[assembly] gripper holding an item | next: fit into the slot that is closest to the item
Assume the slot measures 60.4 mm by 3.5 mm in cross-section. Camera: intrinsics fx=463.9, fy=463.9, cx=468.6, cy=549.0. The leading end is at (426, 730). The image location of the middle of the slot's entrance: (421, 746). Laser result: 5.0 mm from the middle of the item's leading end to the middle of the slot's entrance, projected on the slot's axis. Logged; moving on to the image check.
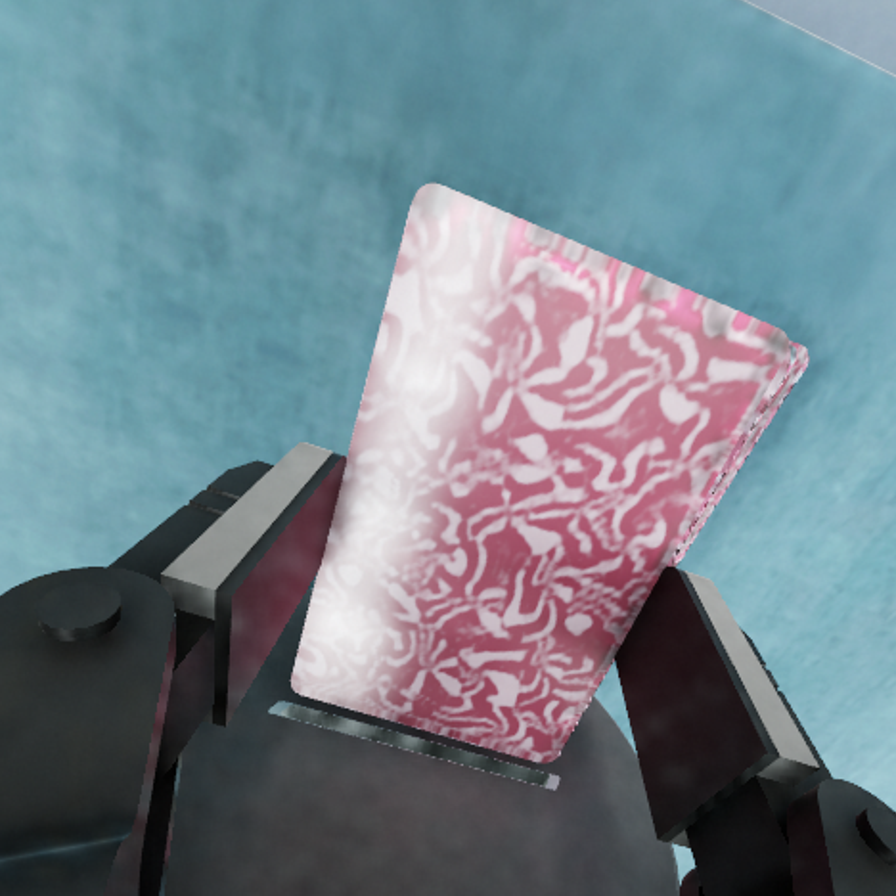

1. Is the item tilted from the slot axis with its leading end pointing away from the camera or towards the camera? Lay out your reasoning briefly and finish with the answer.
If it were straight, the item would be seen about 42° from end-on
It's seen about 47° from end-on
Its tail end leans 47 - 42 = 5° away from the camera, so its leading end points towards the camera
=> towards
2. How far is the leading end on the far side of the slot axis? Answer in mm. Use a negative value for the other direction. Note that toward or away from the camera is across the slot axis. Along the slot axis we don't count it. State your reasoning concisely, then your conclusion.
Leading end at (426, 730), slot at (421, 746)
Gap along the axis ≈ 5.0 mm
Pushed straight in, it lands at (420, 746)
Its miss has a component of 0.4 px towards the camera
Scale that way ≈ 3.82 px/mm
Offset = 0.4 / 3.82 = 0.1 mm
=> -0.1
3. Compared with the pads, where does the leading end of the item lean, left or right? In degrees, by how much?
1 deg left
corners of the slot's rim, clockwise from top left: (286, 702), (549, 774), (551, 788), (280, 715)
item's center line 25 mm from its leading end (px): (467, 636)
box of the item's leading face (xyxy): [294, 690, 546, 767]
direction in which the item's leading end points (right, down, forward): [-0.35, 0.87, 0.36]
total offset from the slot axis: 0.3 mm
